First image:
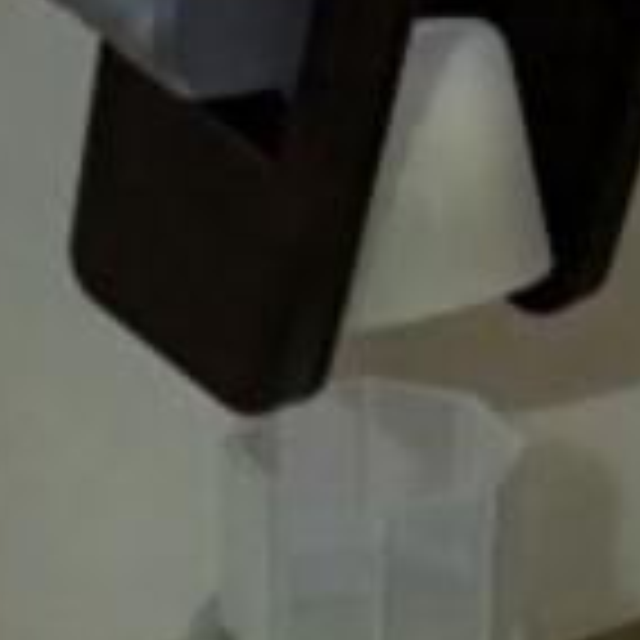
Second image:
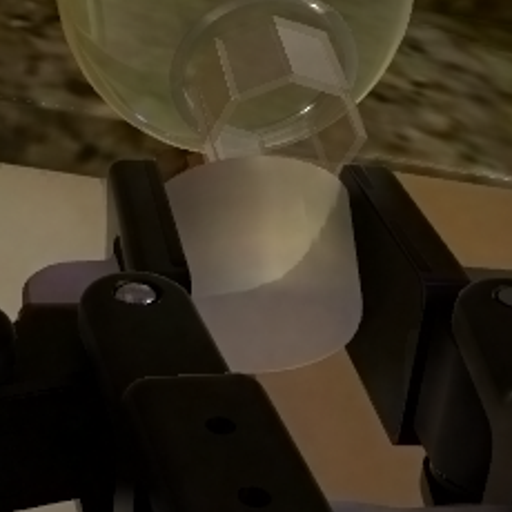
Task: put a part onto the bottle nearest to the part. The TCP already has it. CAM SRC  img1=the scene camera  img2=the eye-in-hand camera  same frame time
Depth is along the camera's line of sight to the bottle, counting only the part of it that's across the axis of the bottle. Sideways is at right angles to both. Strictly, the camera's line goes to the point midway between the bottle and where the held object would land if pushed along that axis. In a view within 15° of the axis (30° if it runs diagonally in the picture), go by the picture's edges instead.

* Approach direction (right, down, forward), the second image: [0.03, -0.63, 0.77]
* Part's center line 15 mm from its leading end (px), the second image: (254, 306)
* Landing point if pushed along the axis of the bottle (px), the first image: (370, 390)
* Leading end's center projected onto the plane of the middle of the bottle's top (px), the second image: (236, 177)
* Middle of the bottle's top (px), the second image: (284, 141)
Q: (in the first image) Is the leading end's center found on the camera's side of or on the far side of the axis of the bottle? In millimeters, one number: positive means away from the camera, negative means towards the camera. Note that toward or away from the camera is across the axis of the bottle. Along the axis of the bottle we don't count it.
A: 8.8
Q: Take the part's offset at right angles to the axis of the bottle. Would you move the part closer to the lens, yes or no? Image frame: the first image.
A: Yes
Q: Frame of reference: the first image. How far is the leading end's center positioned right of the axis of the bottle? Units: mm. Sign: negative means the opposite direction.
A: -0.4
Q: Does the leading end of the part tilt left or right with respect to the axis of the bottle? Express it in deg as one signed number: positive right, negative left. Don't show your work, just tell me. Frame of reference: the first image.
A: 12.1
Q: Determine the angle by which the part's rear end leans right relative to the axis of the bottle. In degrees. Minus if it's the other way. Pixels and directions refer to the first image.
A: -12.1
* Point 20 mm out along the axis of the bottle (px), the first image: (378, 191)
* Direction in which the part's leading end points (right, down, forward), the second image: [0.05, -0.85, 0.52]
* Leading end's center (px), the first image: (371, 299)
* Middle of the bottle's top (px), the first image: (375, 442)
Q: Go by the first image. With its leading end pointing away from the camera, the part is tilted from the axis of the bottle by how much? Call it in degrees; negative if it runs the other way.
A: -15.0
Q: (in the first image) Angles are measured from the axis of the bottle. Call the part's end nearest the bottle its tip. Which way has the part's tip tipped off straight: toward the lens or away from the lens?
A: Toward the lens, by 15.0°.
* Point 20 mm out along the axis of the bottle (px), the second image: (315, 232)
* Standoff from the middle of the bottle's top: 7.7 mm
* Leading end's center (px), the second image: (245, 211)
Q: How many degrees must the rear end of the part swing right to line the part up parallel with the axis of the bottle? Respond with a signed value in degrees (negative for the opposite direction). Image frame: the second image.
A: 8.6
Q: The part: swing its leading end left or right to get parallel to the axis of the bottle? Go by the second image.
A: Left
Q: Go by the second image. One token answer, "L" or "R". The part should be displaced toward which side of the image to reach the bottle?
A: R
